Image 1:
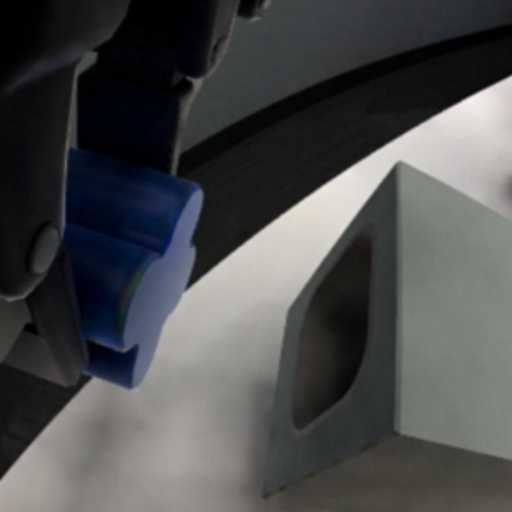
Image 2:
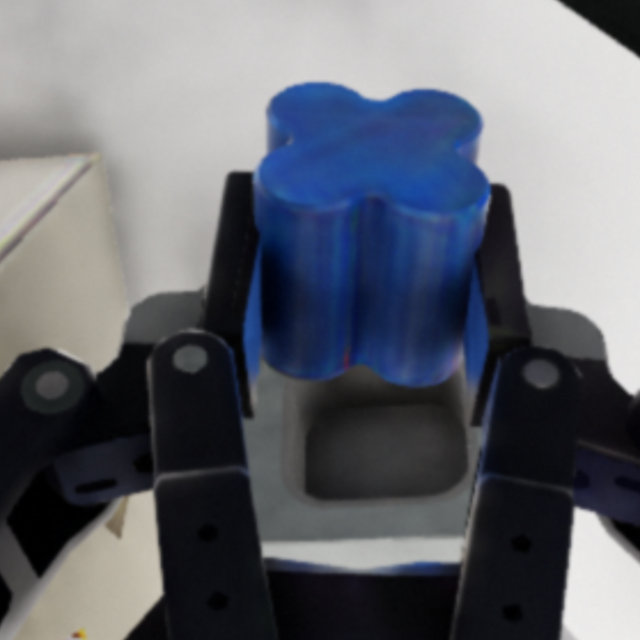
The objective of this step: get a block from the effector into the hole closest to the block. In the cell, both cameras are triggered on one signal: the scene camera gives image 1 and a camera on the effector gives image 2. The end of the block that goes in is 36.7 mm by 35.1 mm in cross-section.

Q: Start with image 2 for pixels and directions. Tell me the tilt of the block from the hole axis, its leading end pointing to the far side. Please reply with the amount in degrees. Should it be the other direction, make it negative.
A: -5

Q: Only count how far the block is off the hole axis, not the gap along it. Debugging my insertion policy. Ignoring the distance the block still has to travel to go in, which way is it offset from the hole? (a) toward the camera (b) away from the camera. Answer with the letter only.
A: b

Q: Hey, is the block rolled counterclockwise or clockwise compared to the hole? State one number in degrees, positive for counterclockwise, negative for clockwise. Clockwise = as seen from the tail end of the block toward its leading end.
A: -1

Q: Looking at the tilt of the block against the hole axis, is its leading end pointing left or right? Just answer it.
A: left

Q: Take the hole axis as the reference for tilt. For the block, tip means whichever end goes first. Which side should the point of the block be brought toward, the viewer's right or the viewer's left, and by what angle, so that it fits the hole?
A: The viewer's right, 9°

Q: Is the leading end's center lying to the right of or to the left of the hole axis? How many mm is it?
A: 0 mm
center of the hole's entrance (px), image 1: (328, 332)
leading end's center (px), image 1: (165, 290)
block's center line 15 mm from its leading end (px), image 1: (99, 268)
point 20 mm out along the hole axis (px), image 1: (235, 304)
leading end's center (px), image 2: (361, 316)
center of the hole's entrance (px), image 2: (377, 424)
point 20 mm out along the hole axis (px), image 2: (368, 370)
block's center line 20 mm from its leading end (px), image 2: (366, 234)
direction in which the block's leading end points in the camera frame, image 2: [-0.12, 0.78, 0.61]
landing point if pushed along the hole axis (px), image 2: (377, 416)
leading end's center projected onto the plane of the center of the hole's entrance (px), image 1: (324, 336)

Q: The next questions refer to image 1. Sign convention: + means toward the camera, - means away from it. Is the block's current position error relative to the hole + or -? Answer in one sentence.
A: The error is -.

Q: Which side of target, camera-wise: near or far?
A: Far.

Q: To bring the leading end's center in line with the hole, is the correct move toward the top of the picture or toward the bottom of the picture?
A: up

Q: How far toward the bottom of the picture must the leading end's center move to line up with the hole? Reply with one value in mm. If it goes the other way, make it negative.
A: -1
